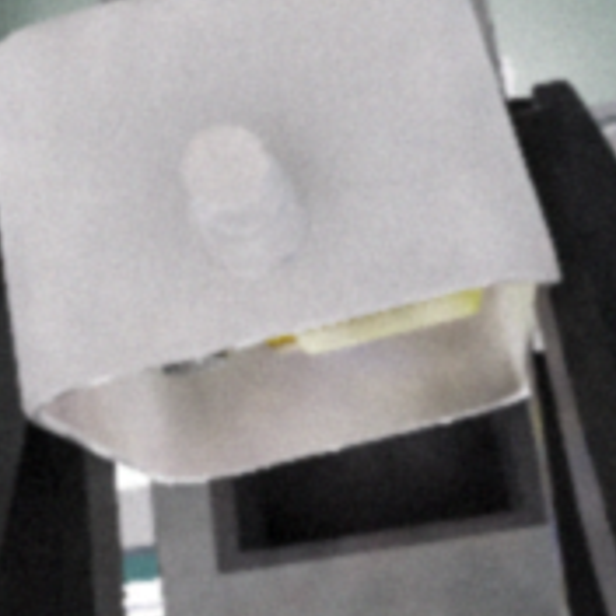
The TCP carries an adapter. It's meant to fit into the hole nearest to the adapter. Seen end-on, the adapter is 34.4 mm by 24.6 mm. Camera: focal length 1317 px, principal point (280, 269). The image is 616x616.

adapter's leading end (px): (321, 322)
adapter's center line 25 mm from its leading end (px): (286, 250)
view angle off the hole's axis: 10°
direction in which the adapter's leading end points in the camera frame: [0.14, 0.26, 0.96]
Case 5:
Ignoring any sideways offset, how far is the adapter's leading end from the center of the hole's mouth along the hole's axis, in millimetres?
Can't tell exactly when looking along the axis: probably 38 to 56 mm. A side view would help.
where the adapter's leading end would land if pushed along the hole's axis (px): (357, 410)
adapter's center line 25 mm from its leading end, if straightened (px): (288, 245)
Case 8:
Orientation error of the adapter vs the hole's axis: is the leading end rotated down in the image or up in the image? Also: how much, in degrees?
1° up
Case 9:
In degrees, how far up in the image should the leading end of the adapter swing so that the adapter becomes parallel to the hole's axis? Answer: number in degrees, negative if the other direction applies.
-1
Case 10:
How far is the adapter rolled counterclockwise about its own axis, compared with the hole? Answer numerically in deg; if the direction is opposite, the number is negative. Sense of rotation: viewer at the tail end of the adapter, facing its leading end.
5
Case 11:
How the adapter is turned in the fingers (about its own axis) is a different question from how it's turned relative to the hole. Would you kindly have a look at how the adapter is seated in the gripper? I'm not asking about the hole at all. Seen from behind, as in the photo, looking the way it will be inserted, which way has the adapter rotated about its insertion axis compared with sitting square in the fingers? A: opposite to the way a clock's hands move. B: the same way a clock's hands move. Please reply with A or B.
A
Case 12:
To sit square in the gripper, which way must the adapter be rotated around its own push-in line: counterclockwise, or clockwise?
It must be rotated clockwise, by 8 degrees.
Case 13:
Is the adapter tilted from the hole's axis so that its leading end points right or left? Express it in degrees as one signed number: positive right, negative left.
0
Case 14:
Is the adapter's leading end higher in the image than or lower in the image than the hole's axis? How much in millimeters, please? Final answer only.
2.2 mm higher
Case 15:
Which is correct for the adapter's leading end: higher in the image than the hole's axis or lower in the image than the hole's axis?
higher
